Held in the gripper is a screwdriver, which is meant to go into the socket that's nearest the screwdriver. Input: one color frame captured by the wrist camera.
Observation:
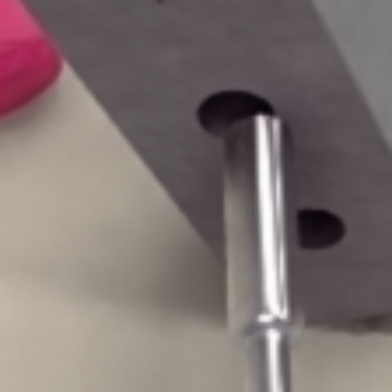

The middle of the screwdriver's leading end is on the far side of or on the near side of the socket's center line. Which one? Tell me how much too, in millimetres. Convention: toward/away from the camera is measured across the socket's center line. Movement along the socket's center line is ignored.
far side, 2 mm

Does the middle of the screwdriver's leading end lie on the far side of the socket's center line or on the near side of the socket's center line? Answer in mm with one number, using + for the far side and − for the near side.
2

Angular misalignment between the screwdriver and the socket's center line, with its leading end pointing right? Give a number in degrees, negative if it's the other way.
-5

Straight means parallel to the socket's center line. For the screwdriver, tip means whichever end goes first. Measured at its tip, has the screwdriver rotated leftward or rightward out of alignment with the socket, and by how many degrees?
Leftward, 5°
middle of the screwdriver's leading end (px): (258, 137)
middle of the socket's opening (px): (236, 116)
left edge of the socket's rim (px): (196, 114)
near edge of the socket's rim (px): (237, 90)
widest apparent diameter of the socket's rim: 79 px
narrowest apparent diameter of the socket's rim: 51 px
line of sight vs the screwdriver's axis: 52°
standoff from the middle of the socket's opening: 2 mm
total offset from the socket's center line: 4 mm
